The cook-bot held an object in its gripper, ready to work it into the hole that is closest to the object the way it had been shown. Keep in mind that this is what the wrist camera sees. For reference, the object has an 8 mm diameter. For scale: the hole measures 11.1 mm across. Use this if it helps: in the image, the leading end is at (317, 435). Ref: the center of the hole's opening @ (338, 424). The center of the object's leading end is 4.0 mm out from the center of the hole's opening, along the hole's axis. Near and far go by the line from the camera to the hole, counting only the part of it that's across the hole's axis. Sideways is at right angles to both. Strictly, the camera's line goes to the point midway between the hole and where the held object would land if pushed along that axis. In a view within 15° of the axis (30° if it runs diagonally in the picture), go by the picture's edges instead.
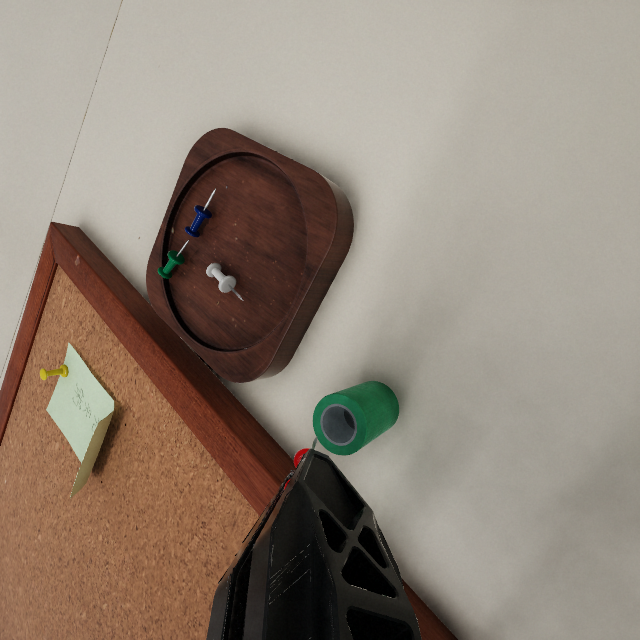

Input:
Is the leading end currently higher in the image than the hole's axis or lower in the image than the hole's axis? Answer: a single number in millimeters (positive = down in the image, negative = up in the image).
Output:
0.1
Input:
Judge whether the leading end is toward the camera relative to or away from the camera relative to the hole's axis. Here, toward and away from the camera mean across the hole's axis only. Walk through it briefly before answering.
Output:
Leading end at (317, 435), hole at (338, 424)
Gap along the axis ≈ 4.0 mm
Pushed straight in, it lands at (323, 432)
Its miss has a component of 16.3 px away from the camera
Scale that way ≈ 2.75 px/mm
Offset = 16.3 / 2.75 = 5.9 mm
Answer: away
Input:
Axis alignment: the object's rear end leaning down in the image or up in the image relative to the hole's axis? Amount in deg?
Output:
24° down
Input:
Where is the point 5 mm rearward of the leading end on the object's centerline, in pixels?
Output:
(313, 446)
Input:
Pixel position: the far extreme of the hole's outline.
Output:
(324, 431)
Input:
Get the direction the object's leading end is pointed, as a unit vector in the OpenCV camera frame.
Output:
[0.19, -0.29, 0.94]
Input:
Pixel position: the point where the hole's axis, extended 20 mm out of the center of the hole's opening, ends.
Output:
(301, 443)
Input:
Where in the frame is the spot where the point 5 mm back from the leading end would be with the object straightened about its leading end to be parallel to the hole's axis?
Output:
(307, 440)
